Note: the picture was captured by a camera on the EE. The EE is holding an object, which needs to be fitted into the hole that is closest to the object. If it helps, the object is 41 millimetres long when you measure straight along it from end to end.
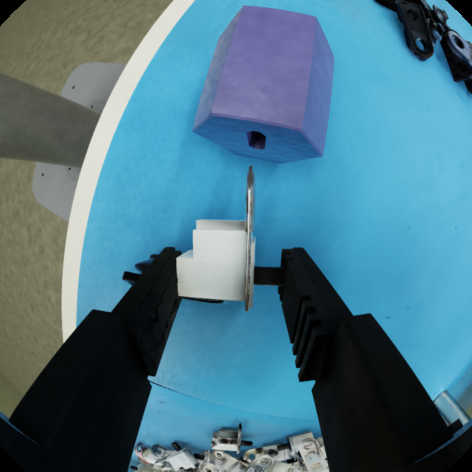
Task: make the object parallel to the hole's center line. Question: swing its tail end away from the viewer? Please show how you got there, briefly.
Leading end at (251, 166)
30 mm back along its center line: (249, 267)
If it were straight, that would be at (231, 263)
The difference has a component of 2.0 px toward the viewer
At about 1.04 px/mm, that's 2.0 / 1.04 = 1.9 mm
Its tail end leans asin(1.9 / 30) = 4° that way, so its leading end points away from the viewer
=> yes

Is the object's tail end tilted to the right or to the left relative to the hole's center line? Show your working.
Leading end at (251, 166)
30 mm back along its center line: (249, 267)
If it were straight, that would be at (231, 263)
The difference has a component of 18.4 px to the right
At about 3.28 px/mm, that's 18.4 / 3.28 = 5.6 mm
Its tail end leans asin(5.6 / 30) = 11° that way, so its leading end points to the left
=> right
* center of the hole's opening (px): (256, 141)
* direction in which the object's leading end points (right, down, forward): [0.02, -0.99, -0.12]
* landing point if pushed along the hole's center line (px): (256, 141)
